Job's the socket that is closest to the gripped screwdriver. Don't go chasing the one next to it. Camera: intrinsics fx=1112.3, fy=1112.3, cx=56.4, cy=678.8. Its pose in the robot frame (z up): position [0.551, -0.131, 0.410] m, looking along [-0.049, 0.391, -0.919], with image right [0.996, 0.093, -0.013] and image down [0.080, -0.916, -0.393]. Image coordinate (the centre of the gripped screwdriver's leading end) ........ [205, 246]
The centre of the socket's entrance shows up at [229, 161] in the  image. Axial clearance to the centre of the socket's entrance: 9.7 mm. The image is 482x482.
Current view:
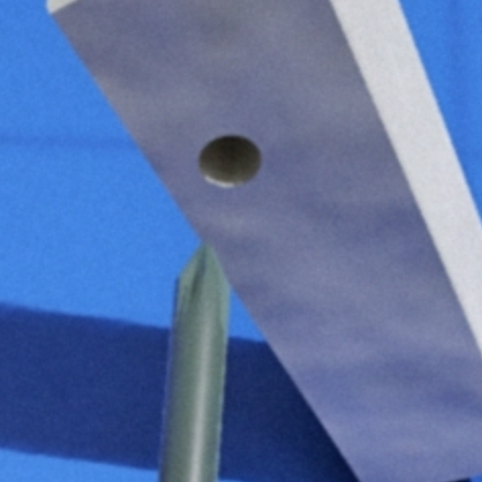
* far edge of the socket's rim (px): [228, 186]
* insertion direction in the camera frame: [0.09, -0.92, 0.39]
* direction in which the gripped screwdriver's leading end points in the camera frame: [0.10, -0.96, 0.26]
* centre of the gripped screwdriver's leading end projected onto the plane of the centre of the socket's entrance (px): [208, 181]
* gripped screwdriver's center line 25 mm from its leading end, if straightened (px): [195, 434]

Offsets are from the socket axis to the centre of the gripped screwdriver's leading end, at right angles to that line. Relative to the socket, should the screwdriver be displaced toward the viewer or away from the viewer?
Toward the viewer

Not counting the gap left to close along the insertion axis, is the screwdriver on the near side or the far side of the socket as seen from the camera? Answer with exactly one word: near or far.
far

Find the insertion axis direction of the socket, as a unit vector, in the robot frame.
[0.00, 1.00, 0.00]

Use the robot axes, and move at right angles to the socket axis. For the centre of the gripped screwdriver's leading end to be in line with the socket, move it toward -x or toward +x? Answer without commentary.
+x

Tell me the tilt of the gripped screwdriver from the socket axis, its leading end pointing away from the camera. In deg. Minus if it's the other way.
-8.1

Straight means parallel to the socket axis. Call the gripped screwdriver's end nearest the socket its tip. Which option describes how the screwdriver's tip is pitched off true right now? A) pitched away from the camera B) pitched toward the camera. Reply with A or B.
B

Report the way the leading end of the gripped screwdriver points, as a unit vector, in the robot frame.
[0.01, 0.99, 0.14]

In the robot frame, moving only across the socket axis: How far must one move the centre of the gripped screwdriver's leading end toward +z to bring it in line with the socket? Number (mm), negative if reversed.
2.9
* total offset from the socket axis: 3.5 mm
